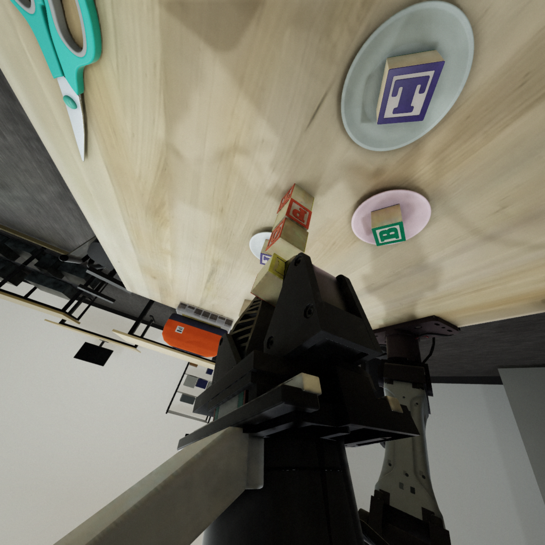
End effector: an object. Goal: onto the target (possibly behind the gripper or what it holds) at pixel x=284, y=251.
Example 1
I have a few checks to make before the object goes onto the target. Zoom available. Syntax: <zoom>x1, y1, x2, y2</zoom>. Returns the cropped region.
<zoom>220, 210, 340, 330</zoom>
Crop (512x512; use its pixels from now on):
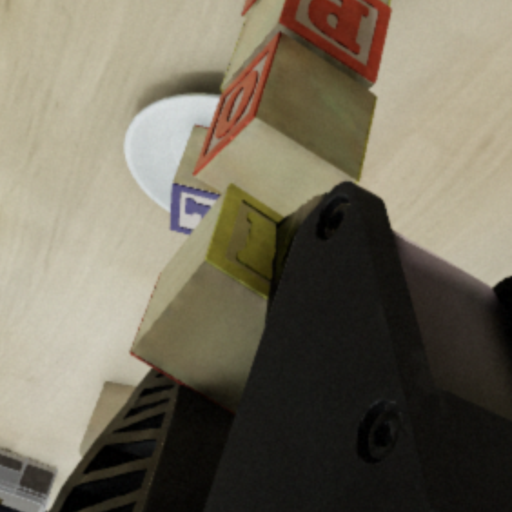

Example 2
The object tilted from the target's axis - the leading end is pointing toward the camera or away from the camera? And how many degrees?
21° away

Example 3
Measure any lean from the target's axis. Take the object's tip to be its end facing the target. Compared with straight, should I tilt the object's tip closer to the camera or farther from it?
Closer to the camera.

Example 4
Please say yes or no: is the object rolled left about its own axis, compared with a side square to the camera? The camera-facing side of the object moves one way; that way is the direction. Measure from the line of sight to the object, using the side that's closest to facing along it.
no

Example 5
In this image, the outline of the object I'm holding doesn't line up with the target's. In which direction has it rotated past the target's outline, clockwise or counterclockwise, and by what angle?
Counterclockwise, 2°.
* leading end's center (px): (247, 263)
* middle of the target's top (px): (273, 178)
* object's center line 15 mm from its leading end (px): (238, 303)
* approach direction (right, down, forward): [0.25, -0.80, 0.54]
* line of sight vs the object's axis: 35°
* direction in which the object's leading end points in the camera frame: [0.16, -0.56, 0.81]
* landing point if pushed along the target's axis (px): (272, 178)
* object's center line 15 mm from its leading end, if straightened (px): (231, 319)
